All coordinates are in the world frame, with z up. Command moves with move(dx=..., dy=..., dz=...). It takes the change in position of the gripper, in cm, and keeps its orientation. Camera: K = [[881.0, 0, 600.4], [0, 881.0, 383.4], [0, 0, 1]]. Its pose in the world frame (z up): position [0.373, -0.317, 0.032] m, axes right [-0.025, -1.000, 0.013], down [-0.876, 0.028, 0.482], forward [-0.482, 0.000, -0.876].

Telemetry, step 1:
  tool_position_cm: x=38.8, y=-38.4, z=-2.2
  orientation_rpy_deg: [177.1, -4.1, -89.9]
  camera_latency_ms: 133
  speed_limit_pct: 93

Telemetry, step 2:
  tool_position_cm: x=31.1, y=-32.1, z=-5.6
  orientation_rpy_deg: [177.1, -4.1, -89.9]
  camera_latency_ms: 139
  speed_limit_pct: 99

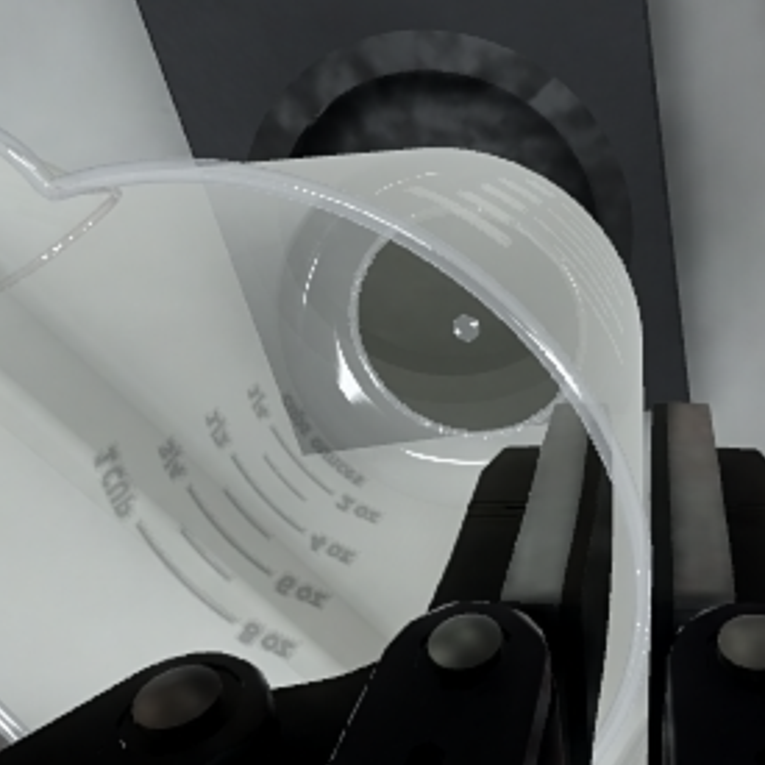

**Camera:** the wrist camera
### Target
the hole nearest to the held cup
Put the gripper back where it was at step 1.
move(dx=7.7, dy=-6.3, dz=3.4)
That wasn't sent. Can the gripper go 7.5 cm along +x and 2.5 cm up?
move(dx=7.5, dy=0.0, dz=2.5)
